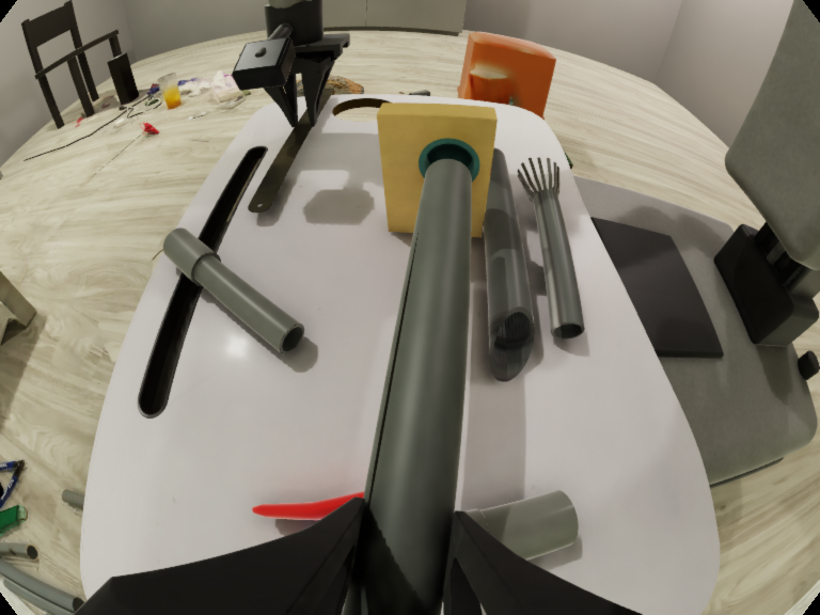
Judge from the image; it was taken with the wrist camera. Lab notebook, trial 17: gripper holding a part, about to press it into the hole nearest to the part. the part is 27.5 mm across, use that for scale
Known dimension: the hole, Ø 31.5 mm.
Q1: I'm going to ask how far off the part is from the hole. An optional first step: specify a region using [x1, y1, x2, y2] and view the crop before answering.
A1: [360, 130, 560, 330]
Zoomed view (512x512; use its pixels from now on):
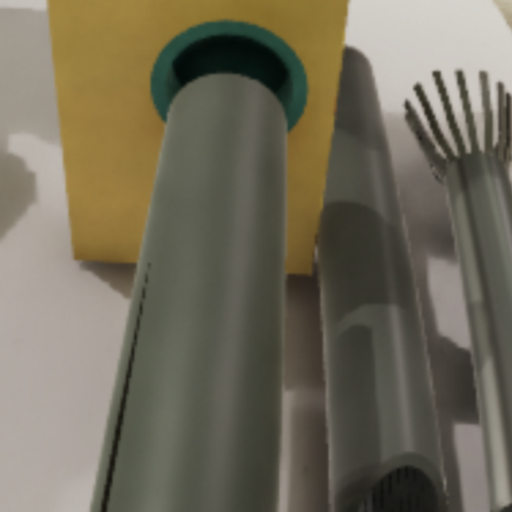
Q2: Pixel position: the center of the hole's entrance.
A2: (229, 89)
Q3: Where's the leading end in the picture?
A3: (226, 124)
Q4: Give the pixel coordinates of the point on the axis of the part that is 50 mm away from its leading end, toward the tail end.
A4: (212, 261)
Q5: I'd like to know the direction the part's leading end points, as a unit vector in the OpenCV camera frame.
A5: [0.13, -0.79, 0.59]
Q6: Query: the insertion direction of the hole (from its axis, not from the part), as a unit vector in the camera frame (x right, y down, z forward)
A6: [0.12, -0.81, 0.58]
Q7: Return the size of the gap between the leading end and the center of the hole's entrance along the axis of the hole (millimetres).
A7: 18.7 mm
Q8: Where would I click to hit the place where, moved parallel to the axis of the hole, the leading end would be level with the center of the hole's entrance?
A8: (229, 84)
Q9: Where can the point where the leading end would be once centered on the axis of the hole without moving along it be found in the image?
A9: (226, 129)
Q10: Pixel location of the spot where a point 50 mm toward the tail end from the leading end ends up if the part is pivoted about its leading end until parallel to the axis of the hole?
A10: (216, 266)
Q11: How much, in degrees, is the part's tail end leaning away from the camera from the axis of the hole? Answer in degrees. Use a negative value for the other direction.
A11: -1
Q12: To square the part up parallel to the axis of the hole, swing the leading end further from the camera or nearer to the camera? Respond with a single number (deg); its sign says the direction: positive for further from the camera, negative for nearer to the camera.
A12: -1
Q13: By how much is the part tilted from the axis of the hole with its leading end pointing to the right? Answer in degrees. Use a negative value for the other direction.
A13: +1
